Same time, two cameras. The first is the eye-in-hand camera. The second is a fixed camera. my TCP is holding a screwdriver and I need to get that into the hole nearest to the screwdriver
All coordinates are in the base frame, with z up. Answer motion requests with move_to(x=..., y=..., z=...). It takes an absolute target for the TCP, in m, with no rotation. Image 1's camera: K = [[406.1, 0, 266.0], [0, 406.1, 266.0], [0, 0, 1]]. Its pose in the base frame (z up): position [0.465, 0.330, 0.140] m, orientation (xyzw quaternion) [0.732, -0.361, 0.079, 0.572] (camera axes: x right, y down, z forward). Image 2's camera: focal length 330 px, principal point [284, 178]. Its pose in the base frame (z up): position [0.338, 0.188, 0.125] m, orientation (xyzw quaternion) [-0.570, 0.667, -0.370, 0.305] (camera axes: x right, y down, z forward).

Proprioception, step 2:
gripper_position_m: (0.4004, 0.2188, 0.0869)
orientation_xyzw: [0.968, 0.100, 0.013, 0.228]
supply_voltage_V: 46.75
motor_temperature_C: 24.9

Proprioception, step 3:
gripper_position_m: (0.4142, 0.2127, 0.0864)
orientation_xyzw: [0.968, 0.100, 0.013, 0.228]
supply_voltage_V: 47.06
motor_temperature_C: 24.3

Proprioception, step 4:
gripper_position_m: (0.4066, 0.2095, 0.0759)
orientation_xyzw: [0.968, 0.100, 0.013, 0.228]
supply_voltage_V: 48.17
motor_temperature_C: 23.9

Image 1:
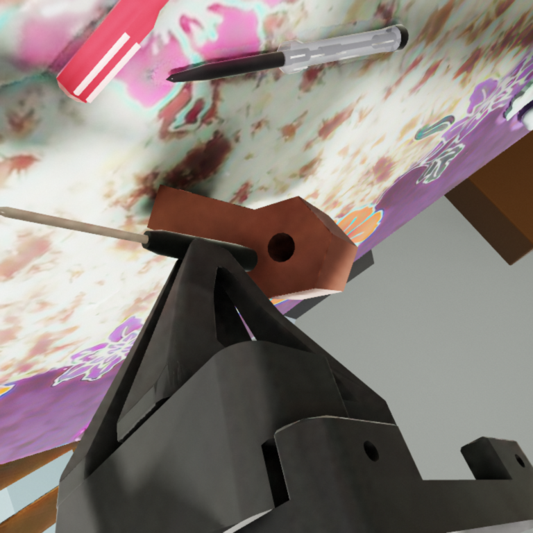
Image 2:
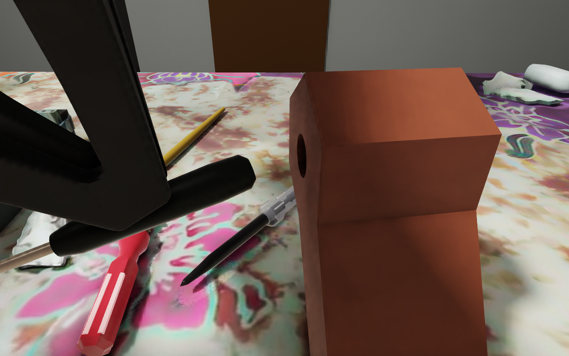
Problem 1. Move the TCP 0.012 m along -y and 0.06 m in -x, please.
move_to(x=0.3466, y=0.1975, z=0.0759)
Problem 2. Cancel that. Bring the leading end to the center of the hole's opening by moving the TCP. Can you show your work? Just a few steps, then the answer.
Now at (0.4066, 0.2095, 0.0759)
Move by (0.0090, -0.0153, -0.0022)
x: 0.4066 + 0.0090 = 0.4156
y: 0.2095 - 0.0153 = 0.1942
z: 0.0759 - 0.0022 = 0.0737
=> move_to(x=0.4156, y=0.1942, z=0.0737)
